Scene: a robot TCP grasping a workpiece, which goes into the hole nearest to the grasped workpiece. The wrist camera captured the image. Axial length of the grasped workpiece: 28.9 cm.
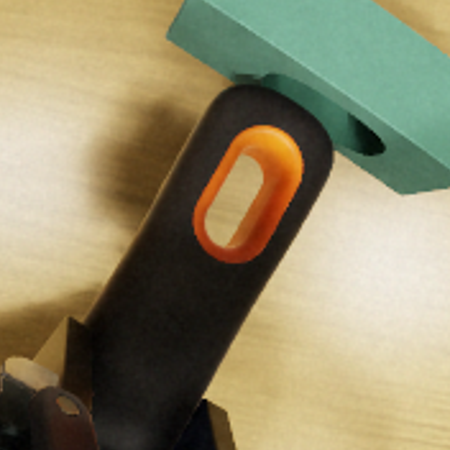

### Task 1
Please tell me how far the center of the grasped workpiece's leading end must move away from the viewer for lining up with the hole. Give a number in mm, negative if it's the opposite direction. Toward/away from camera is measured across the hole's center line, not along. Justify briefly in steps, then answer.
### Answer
Leading end at (290, 106), hole at (323, 115)
Gap along the axis ≈ 1.8 mm
Pushed straight in, it lands at (293, 100)
Its miss has a component of 2.1 px away from the viewer
Scale that way ≈ 1.22 px/mm
Offset = 2.1 / 1.22 = 1.7 mm
Final answer: -1.7

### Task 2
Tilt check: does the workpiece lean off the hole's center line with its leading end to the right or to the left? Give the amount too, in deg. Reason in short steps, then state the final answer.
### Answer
Leading end at (290, 106)
50 mm back along its center line: (193, 266)
If it were straight, that would be at (194, 266)
The difference has a component of 0.4 px to the left
At about 3.9 px/mm, that's 0.4 / 3.9 = 0.1 mm
Its back end leans asin(0.1 / 50) = 0° that way
Final answer: 0 deg
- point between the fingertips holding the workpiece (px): (124, 394)
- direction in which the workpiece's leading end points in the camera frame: [0.53, -0.84, 0.13]
